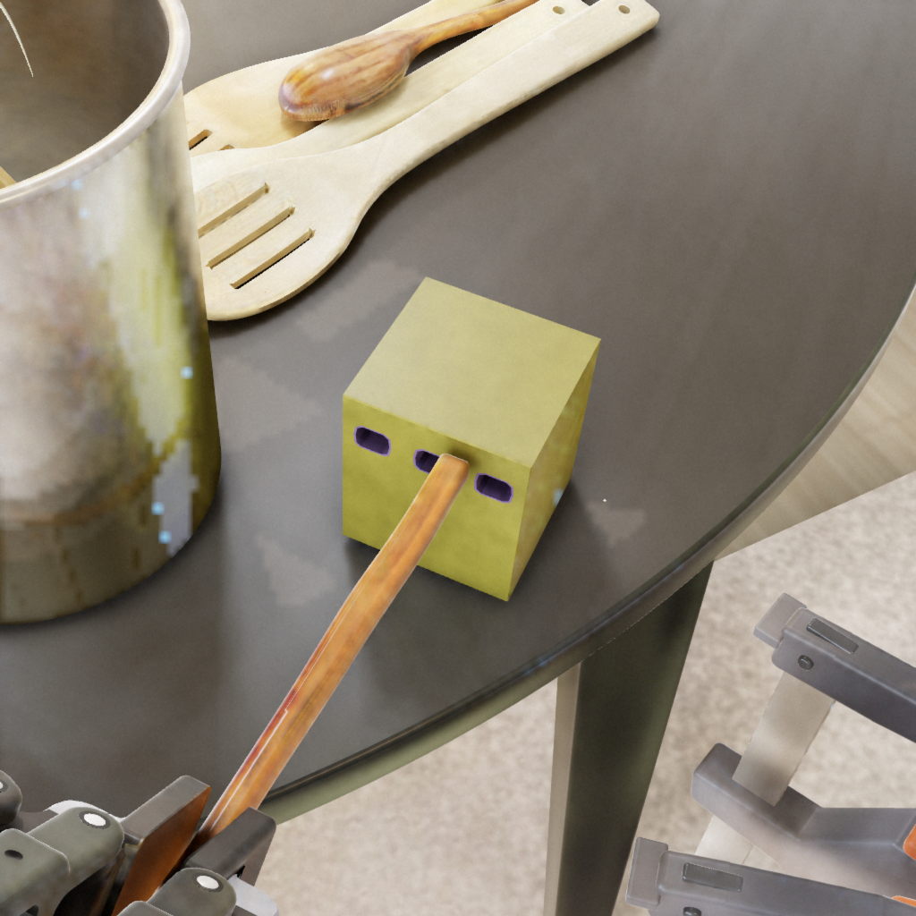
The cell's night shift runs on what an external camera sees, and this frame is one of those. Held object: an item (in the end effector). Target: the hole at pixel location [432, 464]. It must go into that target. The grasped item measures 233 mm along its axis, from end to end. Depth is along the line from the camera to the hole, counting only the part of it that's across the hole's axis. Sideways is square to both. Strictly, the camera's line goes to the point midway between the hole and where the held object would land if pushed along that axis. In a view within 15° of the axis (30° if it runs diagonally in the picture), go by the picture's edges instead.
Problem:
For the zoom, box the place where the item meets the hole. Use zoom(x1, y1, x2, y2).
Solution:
zoom(400, 400, 570, 570)
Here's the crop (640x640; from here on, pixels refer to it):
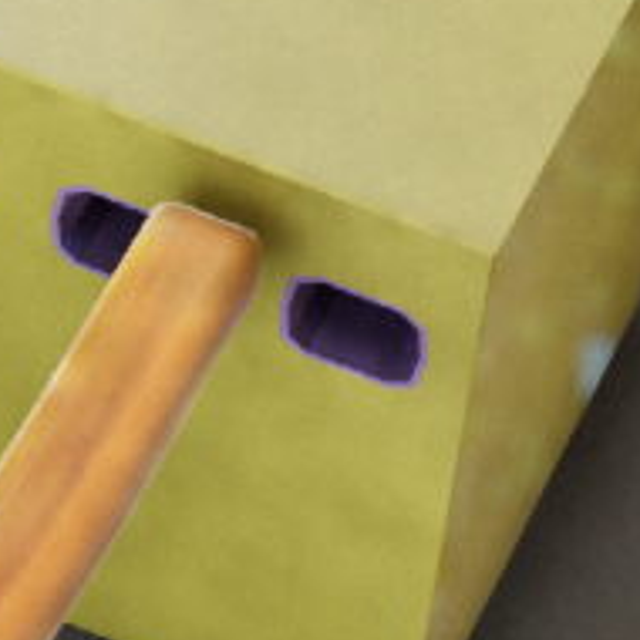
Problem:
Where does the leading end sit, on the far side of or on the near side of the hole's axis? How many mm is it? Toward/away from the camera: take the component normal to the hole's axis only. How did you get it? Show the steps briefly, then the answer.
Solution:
Leading end at (211, 239), hole at (122, 242)
Gap along the axis ≈ 2.5 mm
Pushed straight in, it lands at (224, 216)
Its miss has a component of 74.5 px to the near side
Scale that way ≈ 7.88 px/mm
Offset = 74.5 / 7.88 = 9.5 mm
=> 9.5 mm to the near side
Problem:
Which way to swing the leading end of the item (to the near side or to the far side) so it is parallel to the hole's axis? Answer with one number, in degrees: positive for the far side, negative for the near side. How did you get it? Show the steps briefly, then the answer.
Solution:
If it were straight, the item would be seen about 53° from end-on
It's seen about 47° from end-on
Its tail end leans 53 - 47 = 6° to the near side, so its leading end points to the far side
=> -6
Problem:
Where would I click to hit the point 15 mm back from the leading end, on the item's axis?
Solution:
(132, 366)
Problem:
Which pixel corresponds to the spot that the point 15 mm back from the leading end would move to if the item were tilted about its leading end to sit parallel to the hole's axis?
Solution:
(128, 379)
